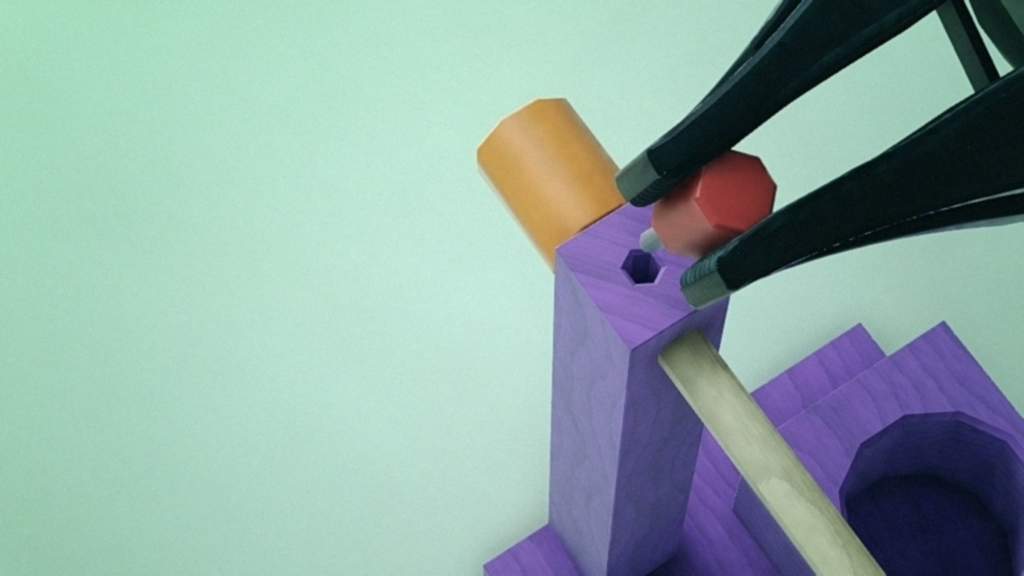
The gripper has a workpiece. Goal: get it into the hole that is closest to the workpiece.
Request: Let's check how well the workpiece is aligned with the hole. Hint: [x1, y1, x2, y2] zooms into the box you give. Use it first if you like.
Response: [540, 120, 760, 340]
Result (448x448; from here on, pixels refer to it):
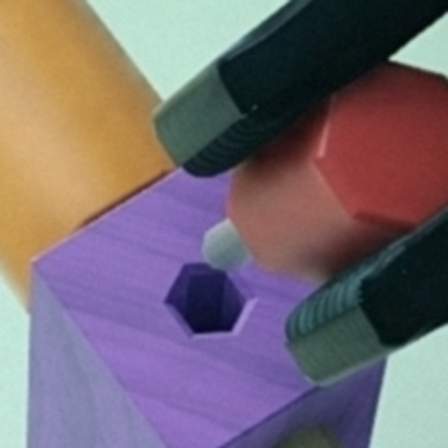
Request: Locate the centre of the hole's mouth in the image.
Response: [210, 300]
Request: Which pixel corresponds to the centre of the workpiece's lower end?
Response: [215, 253]
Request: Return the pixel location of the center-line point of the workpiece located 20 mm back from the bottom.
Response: [287, 211]
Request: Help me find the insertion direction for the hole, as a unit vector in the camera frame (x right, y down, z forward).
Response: [0.01, 0.39, 0.92]
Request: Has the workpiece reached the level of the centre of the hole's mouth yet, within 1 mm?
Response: No
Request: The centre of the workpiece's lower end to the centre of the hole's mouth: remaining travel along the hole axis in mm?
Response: 9.5 mm
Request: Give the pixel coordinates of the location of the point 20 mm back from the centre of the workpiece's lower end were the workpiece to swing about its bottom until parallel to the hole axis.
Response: [226, 153]
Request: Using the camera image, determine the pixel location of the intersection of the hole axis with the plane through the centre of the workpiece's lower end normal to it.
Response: [215, 255]
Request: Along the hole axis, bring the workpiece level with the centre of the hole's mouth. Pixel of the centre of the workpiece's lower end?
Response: [210, 298]
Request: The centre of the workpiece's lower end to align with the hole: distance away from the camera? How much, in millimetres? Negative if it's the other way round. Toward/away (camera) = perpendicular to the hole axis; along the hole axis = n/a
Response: -0.2
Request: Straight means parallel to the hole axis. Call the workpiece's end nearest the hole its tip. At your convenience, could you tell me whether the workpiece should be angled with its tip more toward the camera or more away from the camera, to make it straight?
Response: Toward
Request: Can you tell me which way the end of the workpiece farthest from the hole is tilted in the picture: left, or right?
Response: Right
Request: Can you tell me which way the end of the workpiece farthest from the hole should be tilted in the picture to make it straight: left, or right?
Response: Left
